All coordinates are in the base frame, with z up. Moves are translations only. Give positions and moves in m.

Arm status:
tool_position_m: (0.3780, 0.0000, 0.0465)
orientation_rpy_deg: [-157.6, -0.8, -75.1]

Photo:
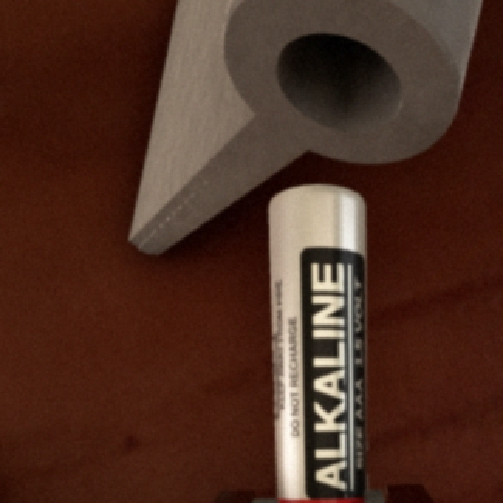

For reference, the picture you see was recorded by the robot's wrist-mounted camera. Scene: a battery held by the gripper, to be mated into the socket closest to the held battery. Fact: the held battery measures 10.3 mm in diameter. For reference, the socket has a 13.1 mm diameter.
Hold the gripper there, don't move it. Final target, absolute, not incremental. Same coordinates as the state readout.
(0.3780, 0.0000, 0.0465)
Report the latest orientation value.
[-157.6, -0.8, -75.1]
